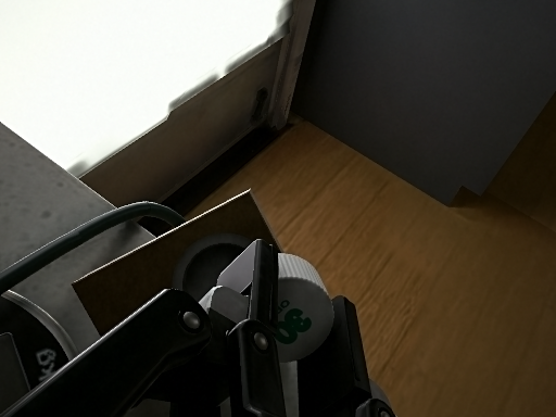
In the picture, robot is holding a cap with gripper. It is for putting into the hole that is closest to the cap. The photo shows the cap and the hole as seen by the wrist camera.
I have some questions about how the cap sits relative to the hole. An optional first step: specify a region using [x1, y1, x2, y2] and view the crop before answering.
[100, 80, 400, 380]
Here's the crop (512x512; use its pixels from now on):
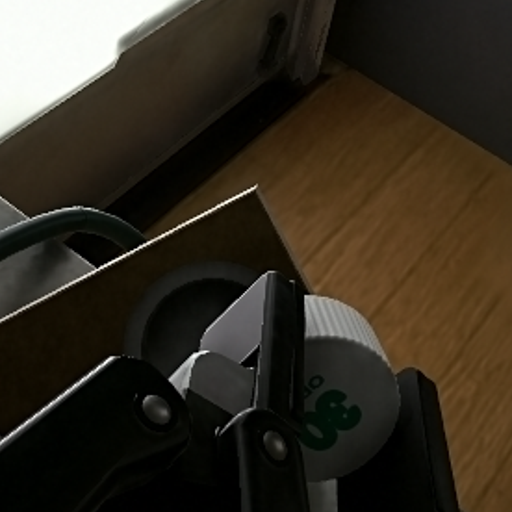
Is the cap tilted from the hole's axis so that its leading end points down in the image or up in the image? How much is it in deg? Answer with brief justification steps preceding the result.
Leading end at (302, 367)
10 mm back along its center line: (311, 395)
If it were straight, that would be at (303, 380)
The difference has a component of 15.7 px down in the image
At about 5.53 px/mm, that's 15.7 / 5.53 = 2.8 mm
Its tail end leans asin(2.8 / 10) = 16° that way, so its leading end points up in the image
=> 16° up
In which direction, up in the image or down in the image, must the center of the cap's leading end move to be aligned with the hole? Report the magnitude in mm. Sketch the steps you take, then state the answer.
Leading end at (302, 367), hole at (213, 350)
Gap along the axis ≈ 32.9 mm
Pushed straight in, it lands at (299, 332)
Its miss has a component of 17.6 px up in the image
Scale that way ≈ 4.41 px/mm
Offset = 17.6 / 4.41 = 4.0 mm
=> 4.0 mm down
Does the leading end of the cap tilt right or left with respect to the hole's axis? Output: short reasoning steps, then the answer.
Leading end at (302, 367)
10 mm back along its center line: (311, 395)
If it were straight, that would be at (303, 380)
The difference has a component of 8.3 px right
At about 5.63 px/mm, that's 8.3 / 5.63 = 1.5 mm
Its tail end leans asin(1.5 / 10) = 9° that way, so its leading end points left
=> Left
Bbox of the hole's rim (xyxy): [140, 278, 286, 421]
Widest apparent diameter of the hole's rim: 145 px
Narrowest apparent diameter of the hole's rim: 142 px
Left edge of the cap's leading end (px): (222, 373)
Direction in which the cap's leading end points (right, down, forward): [-0.17, -0.36, 0.92]
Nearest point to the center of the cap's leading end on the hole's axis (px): (200, 388)
